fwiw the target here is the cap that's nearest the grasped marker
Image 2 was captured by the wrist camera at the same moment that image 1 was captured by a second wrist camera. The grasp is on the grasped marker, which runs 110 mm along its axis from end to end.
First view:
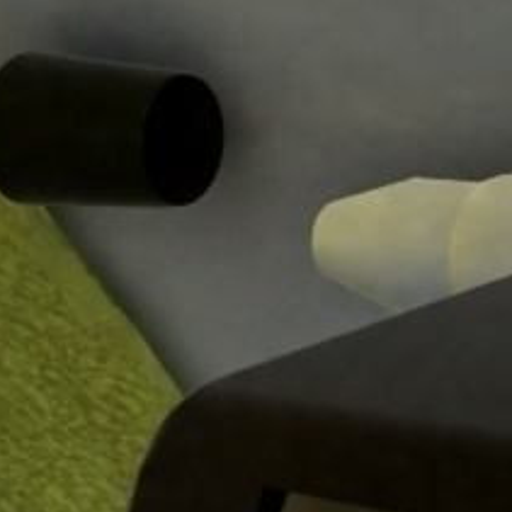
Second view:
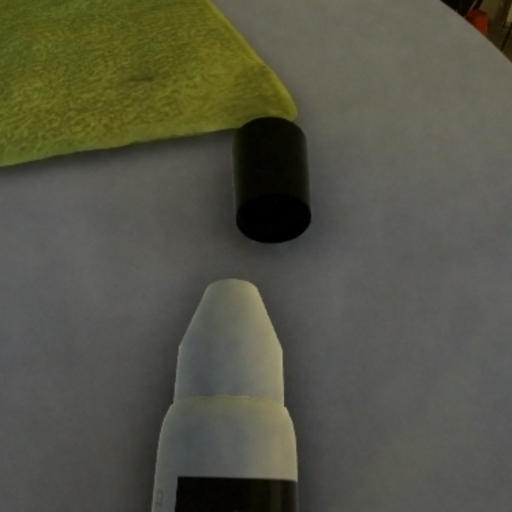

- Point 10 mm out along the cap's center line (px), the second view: [275, 260]
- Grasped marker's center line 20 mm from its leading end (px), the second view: [228, 420]
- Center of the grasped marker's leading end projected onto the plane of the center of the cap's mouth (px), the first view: [181, 222]
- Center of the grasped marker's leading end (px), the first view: [333, 239]
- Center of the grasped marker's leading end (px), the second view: [232, 293]
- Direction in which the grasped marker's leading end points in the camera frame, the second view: [0.04, -0.68, 0.73]
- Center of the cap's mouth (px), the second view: [273, 219]
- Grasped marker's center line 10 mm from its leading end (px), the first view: [412, 247]
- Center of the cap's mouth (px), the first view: [182, 140]
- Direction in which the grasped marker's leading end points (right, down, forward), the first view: [-0.85, -0.07, 0.53]
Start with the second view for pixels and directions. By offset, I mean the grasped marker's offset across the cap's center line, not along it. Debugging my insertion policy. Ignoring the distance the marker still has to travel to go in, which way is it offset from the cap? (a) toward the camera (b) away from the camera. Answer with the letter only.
a
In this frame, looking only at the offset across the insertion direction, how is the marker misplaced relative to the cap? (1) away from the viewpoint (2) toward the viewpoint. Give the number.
2
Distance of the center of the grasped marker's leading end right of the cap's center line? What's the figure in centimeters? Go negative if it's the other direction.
-0.7
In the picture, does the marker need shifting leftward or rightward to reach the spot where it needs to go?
It needs shifting rightward.
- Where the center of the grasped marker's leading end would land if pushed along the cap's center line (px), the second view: [235, 198]
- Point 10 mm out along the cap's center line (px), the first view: [254, 146]
